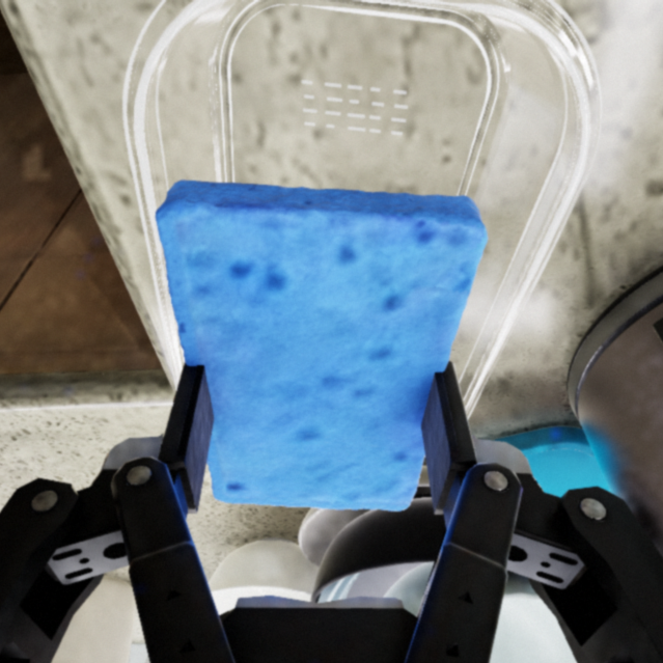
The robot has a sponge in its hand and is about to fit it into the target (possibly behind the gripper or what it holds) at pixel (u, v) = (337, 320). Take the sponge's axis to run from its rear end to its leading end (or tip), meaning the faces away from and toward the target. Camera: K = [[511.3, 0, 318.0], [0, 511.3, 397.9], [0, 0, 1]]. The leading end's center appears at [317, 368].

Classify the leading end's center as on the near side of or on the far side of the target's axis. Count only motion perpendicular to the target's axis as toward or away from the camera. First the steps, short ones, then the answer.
Leading end at [317, 368], target at [337, 320]
Gap along the axis ≈ 31.5 mm
Pushed straight in, it lands at [321, 302]
Its miss has a component of 16.8 px to the near side
Scale that way ≈ 2.22 px/mm
Offset = 16.8 / 2.22 = 7.6 mm
Final answer: near side
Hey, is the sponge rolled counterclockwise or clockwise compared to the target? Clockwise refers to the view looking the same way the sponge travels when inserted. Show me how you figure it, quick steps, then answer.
Across its leading end, its midline runs from [200, 362] to [435, 374]
Matched to the target, that would run from [200, 357] to [433, 379]
So it's rolled about 3° counterclockwise
Final answer: counterclockwise
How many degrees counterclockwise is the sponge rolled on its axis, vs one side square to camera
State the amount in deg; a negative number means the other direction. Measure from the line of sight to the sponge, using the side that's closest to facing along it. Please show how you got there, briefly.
Across its leading end, its midline runs from [200, 362] to [435, 374]
Square to the camera, that would run from [200, 361] to [435, 376]
So it's rolled about 1° counterclockwise
Final answer: 1
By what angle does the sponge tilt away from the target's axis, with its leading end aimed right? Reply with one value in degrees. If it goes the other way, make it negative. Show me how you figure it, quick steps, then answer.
Leading end at [317, 368]
10 mm back along its center line: [316, 391]
If it were straight, that would be at [316, 393]
The difference has a component of 0.2 px left
At about 3.42 px/mm, that's 0.2 / 3.42 = 0.1 mm
Its rear end leans asin(0.1 / 10) = 1° that way, so its leading end points right
Final answer: 1
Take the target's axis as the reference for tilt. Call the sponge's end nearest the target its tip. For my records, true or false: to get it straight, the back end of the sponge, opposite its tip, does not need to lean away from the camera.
False
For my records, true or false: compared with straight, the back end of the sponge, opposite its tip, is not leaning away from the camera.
True
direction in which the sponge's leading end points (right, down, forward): [0.04, -0.72, 0.70]
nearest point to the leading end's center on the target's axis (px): [336, 386]
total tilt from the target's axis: 4°
